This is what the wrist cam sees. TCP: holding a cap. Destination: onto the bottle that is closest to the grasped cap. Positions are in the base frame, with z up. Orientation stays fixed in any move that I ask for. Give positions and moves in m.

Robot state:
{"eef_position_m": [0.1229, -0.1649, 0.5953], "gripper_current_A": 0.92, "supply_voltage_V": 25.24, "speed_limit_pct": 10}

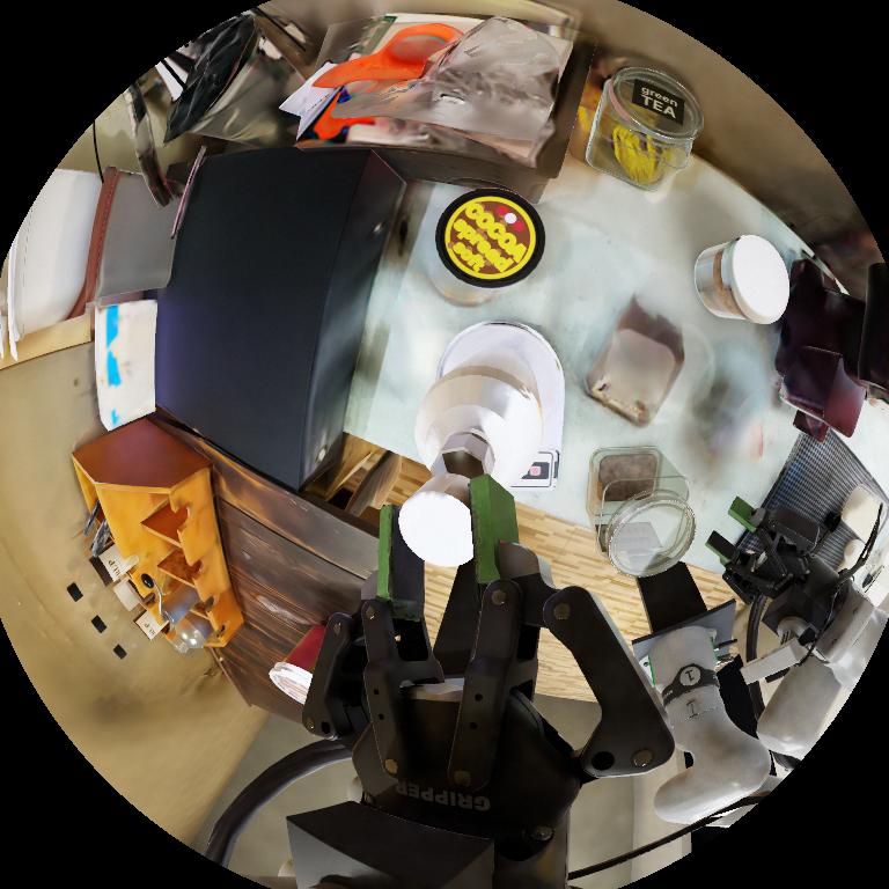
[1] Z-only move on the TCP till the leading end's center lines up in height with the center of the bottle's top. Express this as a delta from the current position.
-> [0.0000, 0.0000, -0.0152]
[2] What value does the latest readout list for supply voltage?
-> 25.24 V
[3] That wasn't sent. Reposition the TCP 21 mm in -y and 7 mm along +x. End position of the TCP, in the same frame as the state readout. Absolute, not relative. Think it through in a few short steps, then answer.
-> Now at [0.1229, -0.1649, 0.5953]
Move by [0.0070, -0.0210, 0.0000]
x: 0.1229 + 0.0070 = 0.1299
y: -0.1649 - 0.0210 = -0.1859
z: 0.5953 + 0.0000 = 0.5953
So: [0.1299, -0.1859, 0.5953]
